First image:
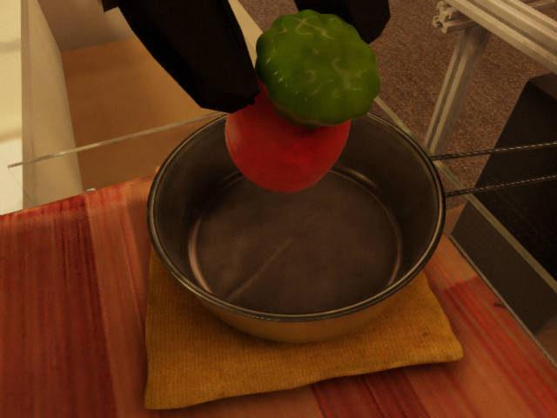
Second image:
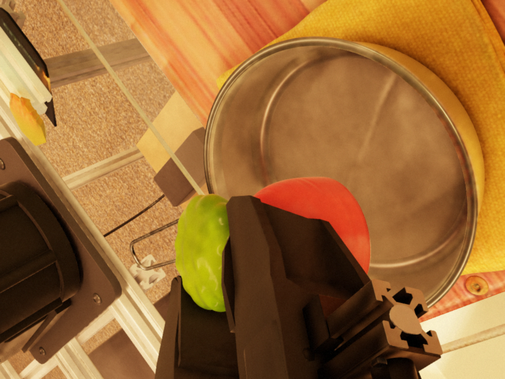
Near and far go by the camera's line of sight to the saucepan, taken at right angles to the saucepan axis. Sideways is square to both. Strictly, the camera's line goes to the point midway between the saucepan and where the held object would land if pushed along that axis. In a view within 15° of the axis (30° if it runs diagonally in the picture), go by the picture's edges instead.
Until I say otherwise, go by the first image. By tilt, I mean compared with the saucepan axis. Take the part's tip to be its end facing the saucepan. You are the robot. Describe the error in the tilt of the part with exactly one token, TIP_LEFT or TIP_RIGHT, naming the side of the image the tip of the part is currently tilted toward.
TIP_LEFT

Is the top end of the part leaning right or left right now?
Right

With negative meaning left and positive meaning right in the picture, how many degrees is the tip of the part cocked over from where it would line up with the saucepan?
-14°

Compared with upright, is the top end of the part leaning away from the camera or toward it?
toward

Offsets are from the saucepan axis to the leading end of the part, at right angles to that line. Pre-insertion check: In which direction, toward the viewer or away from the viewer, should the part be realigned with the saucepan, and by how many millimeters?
Toward the viewer, 10.0 mm

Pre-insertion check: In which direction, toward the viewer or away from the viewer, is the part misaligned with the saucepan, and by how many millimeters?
Away from the viewer, 10.0 mm

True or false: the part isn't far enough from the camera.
False

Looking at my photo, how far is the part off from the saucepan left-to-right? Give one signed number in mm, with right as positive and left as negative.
-4.9 mm
